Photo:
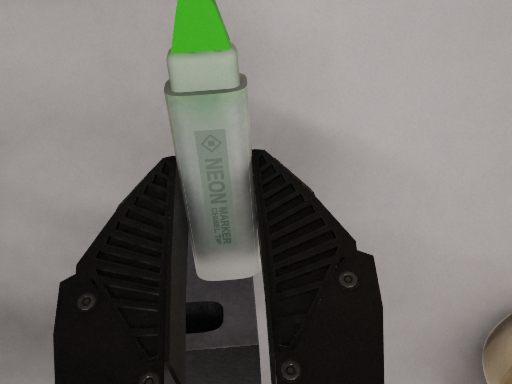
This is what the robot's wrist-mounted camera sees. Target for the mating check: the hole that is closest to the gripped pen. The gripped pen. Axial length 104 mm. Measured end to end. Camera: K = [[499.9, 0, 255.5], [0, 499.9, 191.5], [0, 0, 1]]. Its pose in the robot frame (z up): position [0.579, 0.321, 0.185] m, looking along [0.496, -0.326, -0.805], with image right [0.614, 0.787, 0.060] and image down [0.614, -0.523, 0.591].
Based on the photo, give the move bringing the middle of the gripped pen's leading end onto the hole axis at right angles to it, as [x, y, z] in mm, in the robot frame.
[-9.9, -13.9, -2.9]

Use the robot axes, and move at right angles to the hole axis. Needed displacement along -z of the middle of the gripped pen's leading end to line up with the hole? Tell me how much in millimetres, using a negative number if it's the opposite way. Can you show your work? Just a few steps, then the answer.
Move right ≈ -16.6 mm, along [0.58, 0.81, -0.12]
Move farther from the camera ≈ 4.9 mm, along [-0.07, -0.10, -0.99]
z: -16.6 × -0.12 + 4.9 × -0.99 = -2.9 mm
Answer: 2.9

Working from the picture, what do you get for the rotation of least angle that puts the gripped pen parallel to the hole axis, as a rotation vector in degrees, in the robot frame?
[0, 0, -1]

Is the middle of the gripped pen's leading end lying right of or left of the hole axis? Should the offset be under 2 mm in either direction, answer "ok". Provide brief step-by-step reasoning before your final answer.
Leading end at x=228, y=268, hole at x=192, y=317
Gap along the axis ≈ 29.3 mm
Pushed straight in, it lands at x=233, y=319
Its miss has a component of 40.5 px right
Scale that way ≈ 2.45 px/mm
Offset = 40.5 / 2.45 = 16.5 mm
Answer: Right

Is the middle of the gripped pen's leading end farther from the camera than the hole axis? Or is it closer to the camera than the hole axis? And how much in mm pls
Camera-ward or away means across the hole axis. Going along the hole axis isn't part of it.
Closer, 4.9 mm

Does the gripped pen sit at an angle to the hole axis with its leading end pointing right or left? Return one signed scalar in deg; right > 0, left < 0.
1
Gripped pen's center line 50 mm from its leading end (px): x=214, y=156
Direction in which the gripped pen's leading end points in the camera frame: [0.06, 0.80, 0.60]
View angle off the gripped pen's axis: 45°
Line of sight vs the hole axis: 41°
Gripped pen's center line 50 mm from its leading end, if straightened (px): x=216, y=155
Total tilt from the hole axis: 1°
